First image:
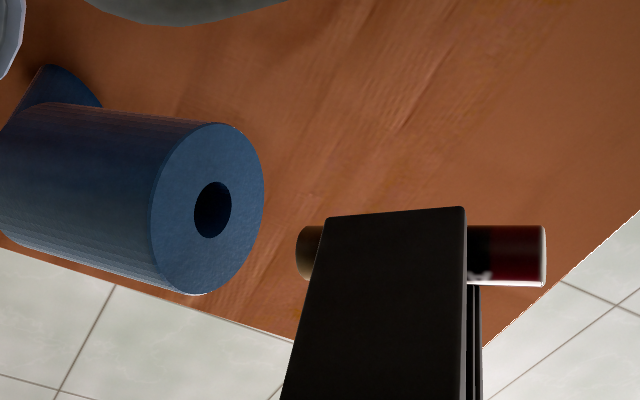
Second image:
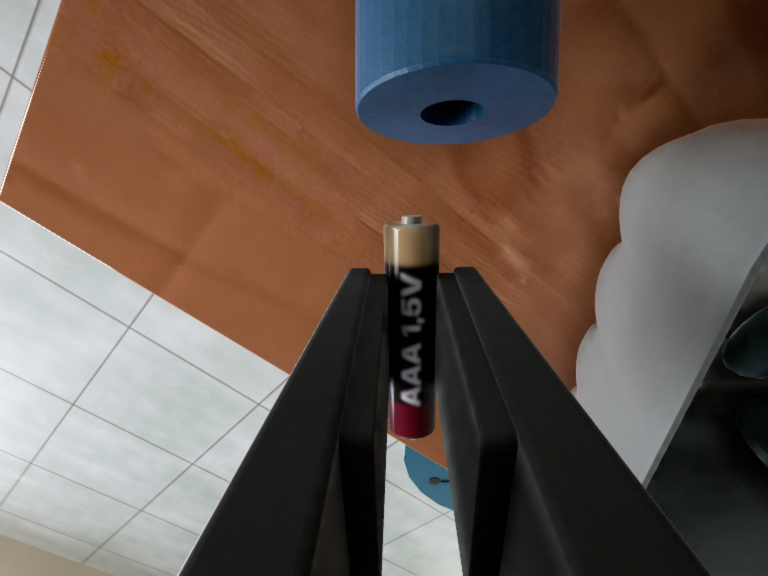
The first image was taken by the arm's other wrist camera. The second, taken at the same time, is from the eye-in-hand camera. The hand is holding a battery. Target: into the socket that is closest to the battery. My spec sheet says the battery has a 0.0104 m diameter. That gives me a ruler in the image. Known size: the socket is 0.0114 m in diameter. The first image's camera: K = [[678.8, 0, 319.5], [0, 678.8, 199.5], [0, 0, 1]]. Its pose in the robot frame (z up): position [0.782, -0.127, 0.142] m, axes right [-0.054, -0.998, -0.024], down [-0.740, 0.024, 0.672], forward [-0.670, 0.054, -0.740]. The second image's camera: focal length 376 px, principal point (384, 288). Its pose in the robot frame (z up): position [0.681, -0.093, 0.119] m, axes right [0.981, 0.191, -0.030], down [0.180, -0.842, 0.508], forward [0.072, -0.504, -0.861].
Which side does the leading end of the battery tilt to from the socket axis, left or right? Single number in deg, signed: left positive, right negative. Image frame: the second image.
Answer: -0.2
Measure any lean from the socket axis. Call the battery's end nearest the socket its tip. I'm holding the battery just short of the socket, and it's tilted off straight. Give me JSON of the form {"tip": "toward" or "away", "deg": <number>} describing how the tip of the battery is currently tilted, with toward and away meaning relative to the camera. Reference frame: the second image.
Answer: {"tip": "toward", "deg": 13.1}
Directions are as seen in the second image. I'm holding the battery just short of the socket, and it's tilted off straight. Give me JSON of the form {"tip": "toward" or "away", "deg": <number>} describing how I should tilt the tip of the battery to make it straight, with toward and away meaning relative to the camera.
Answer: {"tip": "away", "deg": 13.1}
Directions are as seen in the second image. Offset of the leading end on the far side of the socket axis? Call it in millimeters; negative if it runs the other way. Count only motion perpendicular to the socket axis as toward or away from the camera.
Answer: -1
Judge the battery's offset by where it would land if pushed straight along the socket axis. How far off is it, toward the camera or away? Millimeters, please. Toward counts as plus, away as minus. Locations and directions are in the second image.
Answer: +1 mm
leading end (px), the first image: (299, 252)
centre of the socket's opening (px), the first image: (213, 210)
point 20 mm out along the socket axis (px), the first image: (297, 227)
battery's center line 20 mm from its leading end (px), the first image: (401, 254)
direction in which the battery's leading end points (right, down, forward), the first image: [-0.93, 0.02, 0.37]
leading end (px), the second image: (411, 215)
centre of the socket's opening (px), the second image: (452, 114)
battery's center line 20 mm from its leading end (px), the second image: (411, 318)
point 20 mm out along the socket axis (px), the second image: (450, 226)
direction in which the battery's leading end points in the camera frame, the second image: [-0.02, -0.96, -0.28]
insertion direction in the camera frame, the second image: [0.01, -1.00, -0.06]
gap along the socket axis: 18 mm
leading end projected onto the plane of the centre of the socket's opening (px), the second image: (412, 113)
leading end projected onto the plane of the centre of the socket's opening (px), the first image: (224, 235)
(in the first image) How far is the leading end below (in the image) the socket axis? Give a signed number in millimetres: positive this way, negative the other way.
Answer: 4
